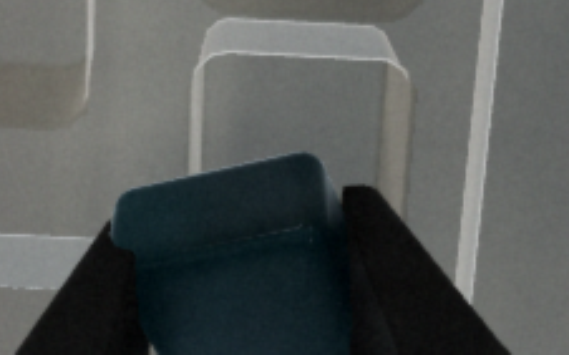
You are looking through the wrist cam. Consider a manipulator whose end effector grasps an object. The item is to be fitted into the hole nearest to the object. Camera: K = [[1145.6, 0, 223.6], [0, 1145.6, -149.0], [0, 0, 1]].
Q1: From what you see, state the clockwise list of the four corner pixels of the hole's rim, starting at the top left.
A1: (192, 52), (417, 63), (398, 271), (183, 260)
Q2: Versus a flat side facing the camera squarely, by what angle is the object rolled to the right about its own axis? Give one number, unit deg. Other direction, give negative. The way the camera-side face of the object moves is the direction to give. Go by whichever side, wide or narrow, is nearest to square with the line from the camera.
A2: -19
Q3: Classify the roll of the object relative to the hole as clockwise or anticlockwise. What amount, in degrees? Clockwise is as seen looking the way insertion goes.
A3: 21 degrees anticlockwise
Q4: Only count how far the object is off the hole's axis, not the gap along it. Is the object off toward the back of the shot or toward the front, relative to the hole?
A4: Toward the back
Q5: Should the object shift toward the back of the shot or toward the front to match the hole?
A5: Toward the front
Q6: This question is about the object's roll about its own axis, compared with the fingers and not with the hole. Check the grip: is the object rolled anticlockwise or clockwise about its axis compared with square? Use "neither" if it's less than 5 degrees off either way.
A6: anticlockwise
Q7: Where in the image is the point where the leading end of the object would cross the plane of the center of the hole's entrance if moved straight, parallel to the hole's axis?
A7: (247, 196)
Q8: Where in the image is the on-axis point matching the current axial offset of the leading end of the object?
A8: (300, 197)
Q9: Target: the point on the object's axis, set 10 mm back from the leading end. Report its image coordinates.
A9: (245, 322)
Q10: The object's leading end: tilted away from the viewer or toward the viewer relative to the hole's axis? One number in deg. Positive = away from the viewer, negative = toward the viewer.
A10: -19
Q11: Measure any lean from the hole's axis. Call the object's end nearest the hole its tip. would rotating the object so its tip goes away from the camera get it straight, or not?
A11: yes
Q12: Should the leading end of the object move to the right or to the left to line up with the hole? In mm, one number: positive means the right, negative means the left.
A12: 5.3
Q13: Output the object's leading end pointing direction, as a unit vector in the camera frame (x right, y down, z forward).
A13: [0.03, -0.53, 0.85]
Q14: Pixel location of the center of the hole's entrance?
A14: (297, 164)
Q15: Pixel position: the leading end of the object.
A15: (247, 231)
